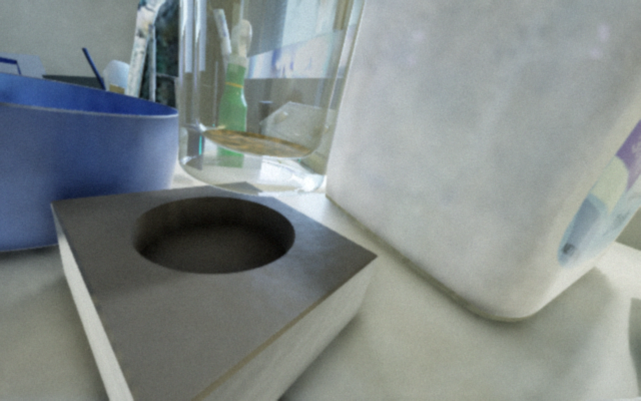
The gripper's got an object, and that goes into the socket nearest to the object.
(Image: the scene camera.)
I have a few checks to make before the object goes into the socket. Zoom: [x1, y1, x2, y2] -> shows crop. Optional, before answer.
[0, 0, 400, 400]
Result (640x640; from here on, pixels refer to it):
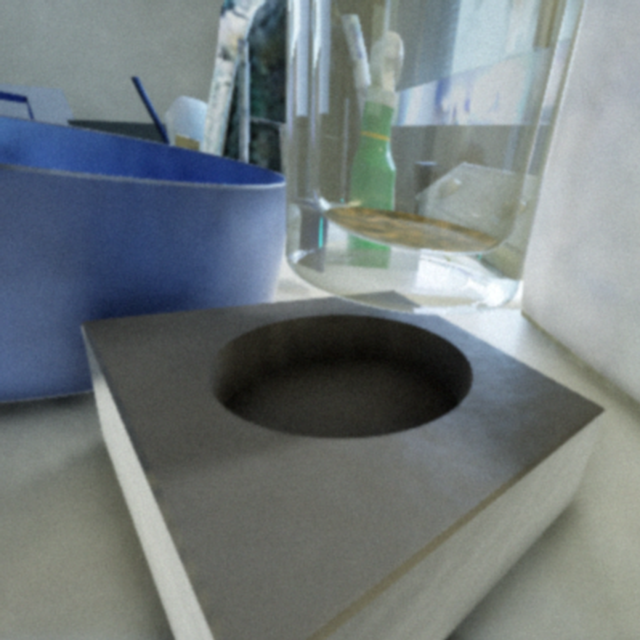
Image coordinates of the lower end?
(411, 276)
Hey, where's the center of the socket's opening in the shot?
(357, 360)
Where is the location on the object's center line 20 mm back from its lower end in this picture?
(423, 177)
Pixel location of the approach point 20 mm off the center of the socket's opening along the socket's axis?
(365, 265)
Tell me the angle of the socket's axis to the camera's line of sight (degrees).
61
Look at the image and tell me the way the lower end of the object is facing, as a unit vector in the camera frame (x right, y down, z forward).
[-0.22, 0.91, 0.35]
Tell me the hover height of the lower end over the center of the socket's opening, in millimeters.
17
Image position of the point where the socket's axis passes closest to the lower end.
(364, 280)
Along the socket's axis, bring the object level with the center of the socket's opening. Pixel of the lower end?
(402, 348)
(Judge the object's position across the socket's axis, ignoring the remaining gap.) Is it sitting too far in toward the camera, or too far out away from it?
Too far out away from it
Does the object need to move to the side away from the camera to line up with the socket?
No
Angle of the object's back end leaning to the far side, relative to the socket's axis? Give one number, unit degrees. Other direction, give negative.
0
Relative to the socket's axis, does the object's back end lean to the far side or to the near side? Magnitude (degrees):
0°
